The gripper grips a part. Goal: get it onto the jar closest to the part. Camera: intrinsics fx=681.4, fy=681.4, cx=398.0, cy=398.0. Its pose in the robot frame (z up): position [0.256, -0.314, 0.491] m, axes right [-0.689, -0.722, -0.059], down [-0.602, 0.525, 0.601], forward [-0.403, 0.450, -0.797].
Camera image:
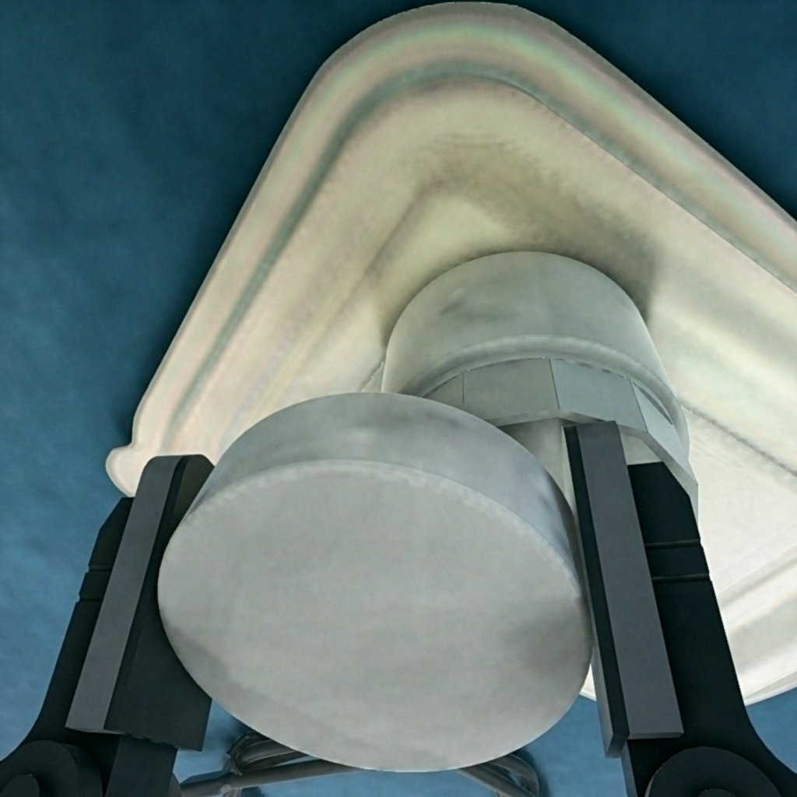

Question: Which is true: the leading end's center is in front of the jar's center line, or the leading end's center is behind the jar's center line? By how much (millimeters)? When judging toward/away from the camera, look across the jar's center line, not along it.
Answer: in front, 2.8 mm
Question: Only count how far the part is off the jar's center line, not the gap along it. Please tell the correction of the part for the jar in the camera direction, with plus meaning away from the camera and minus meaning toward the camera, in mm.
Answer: +2.8 mm
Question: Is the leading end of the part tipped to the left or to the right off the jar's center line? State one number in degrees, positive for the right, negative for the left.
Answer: 4
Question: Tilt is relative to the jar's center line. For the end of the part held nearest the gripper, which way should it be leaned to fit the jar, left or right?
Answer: right
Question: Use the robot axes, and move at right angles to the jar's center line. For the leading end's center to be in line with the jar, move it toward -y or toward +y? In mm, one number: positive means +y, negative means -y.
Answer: -14.8
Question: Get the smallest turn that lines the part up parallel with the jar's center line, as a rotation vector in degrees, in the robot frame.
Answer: [-1, -8, 0]
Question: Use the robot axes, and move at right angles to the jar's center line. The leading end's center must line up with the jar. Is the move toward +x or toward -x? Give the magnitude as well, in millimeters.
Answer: -x, 16.0 mm
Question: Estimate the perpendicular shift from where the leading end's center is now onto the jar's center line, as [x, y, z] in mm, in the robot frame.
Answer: [-16.0, -14.8, 0.0]
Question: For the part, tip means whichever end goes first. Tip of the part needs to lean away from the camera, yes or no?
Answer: No
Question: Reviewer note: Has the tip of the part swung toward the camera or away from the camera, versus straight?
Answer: The tip has swung 7° away from the camera.
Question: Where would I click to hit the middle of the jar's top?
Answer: (534, 535)
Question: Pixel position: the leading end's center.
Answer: (386, 553)
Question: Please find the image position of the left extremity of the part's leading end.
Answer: (207, 544)
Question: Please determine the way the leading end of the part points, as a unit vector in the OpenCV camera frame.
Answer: [0.13, -0.50, 0.85]
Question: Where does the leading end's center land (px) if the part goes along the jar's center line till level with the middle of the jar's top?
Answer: (389, 522)
